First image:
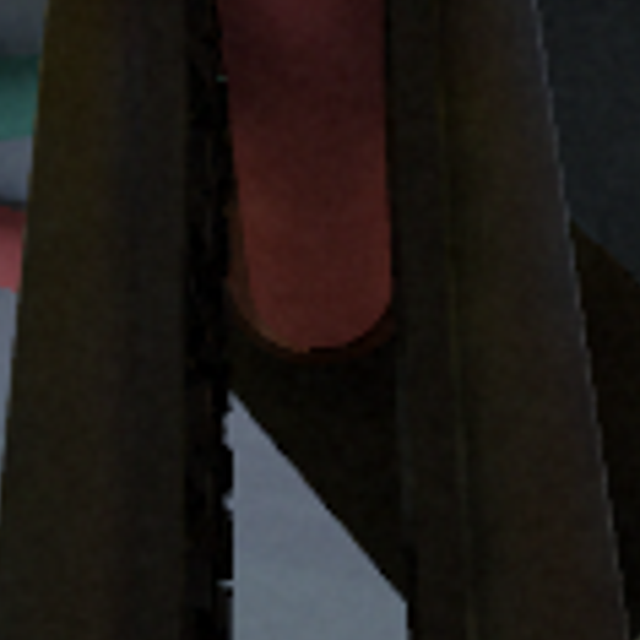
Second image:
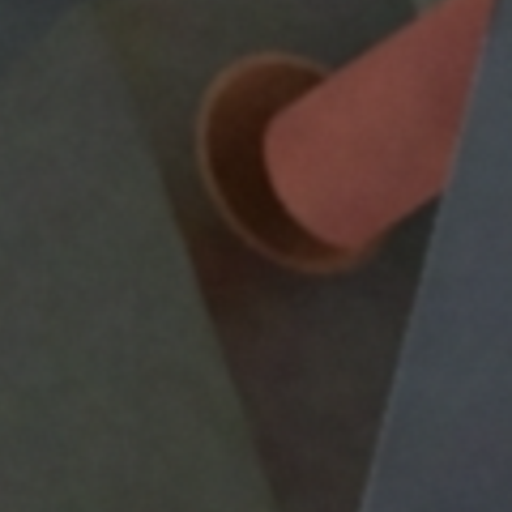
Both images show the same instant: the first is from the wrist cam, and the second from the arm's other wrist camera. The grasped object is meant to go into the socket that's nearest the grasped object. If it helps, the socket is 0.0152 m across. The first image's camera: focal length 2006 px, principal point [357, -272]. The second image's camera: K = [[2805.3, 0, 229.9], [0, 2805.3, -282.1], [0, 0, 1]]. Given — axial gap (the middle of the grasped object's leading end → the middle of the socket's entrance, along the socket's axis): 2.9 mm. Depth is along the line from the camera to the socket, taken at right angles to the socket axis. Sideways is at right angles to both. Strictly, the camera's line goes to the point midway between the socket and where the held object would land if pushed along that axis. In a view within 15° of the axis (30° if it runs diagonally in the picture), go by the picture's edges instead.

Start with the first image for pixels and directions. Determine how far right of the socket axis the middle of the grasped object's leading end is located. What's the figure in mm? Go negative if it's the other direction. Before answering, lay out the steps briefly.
Leading end at [321, 279], socket at [320, 250]
Gap along the axis ≈ 2.9 mm
Pushed straight in, it lands at [329, 285]
Its miss has a component of 8.4 px right
Scale that way ≈ 12.82 px/mm
Offset = 8.4 / 12.82 = 0.7 mm
=> 0.7
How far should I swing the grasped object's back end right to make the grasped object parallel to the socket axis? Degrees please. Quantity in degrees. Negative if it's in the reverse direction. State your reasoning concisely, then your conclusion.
Leading end at [321, 279]
30 mm back along its center line: [308, 97]
If it were straight, that would be at [228, 201]
The difference has a component of 74.0 px right
At about 15.7 px/mm, that's 74.0 / 15.7 = 4.7 mm
Its back end leans asin(4.7 / 30) = 9° that way, so its leading end points left
=> -9
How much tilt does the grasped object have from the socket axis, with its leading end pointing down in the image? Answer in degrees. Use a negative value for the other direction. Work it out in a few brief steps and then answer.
Leading end at [321, 279]
30 mm back along its center line: [308, 97]
If it were straight, that would be at [228, 201]
The difference has a component of 104.8 px up in the image
At about 16.01 px/mm, that's 104.8 / 16.01 = 6.5 mm
Its back end leans asin(6.5 / 30) = 13° that way, so its leading end points down in the image
=> 13
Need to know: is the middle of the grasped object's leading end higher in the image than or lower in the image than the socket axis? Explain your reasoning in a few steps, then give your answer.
Leading end at [321, 279], socket at [320, 250]
Gap along the axis ≈ 2.9 mm
Pushed straight in, it lands at [329, 285]
Its miss has a component of 35.2 px down in the image
Scale that way ≈ 13.34 px/mm
Offset = 35.2 / 13.34 = 2.6 mm
=> Lower
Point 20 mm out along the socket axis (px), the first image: [264, 199]
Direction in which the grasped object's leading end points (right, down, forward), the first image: [0.01, 0.60, 0.80]
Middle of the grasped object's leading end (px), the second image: [317, 179]
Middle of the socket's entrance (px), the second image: [299, 161]
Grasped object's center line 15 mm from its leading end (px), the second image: [468, 78]
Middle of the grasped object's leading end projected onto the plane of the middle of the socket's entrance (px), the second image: [296, 195]
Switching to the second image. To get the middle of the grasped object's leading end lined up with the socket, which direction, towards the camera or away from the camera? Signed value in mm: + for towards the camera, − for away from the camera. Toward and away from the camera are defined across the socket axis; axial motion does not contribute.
-2.0
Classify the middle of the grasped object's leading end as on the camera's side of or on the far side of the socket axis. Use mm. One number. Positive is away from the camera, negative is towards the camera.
-2.0
